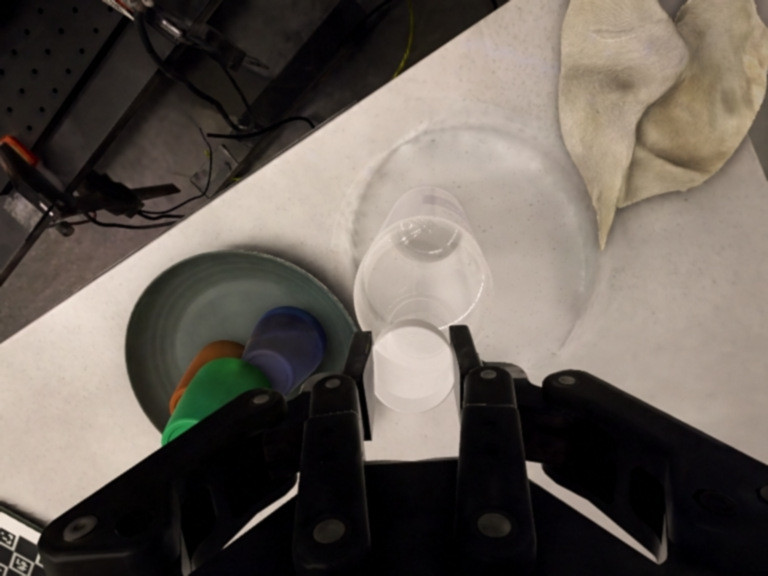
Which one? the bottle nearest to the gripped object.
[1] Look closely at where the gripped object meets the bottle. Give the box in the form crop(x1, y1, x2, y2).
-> crop(340, 250, 500, 410)
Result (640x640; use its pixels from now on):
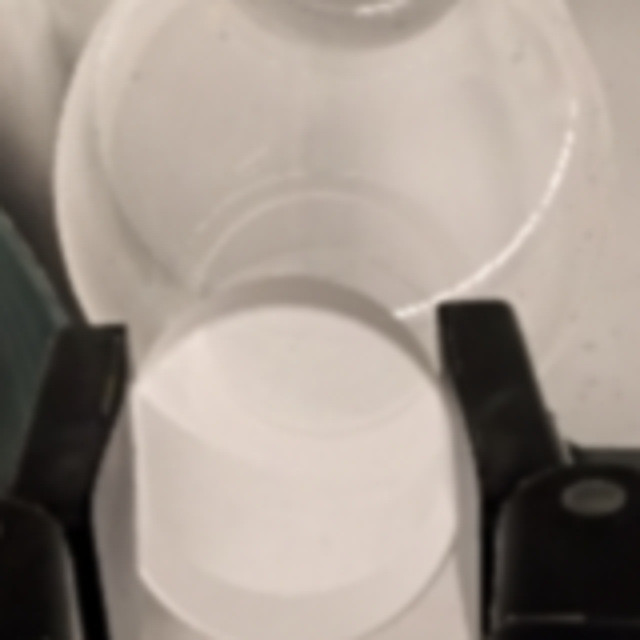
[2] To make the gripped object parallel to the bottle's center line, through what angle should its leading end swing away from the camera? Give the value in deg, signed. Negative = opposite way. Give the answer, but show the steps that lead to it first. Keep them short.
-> If it were straight, the gripped object would be seen about 25° from end-on
It's seen about 12° from end-on
Its back end leans 25 - 12 = 13° nearer to the camera, so its leading end points further from the camera
So: -13
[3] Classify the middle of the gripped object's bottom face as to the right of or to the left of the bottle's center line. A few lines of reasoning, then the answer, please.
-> Leading end at (288, 435), bottle at (323, 327)
Gap along the axis ≈ 26.9 mm
Pushed straight on, it lands at (298, 325)
Its miss has a component of 24.6 px to the left
Scale that way ≈ 9.59 px/mm
Offset = 24.6 / 9.59 = 2.6 mm
So: left
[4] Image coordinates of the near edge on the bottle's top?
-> (335, 176)
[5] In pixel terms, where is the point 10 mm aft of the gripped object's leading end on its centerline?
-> (287, 460)
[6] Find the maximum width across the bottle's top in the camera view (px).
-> 316
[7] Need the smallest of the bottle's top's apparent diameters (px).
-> 293
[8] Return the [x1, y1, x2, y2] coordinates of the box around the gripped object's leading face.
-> [128, 276, 449, 593]
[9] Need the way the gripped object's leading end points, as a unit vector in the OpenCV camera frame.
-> [0.06, -0.07, 1.00]
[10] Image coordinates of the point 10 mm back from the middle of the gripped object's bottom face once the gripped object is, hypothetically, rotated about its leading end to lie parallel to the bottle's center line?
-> (283, 485)
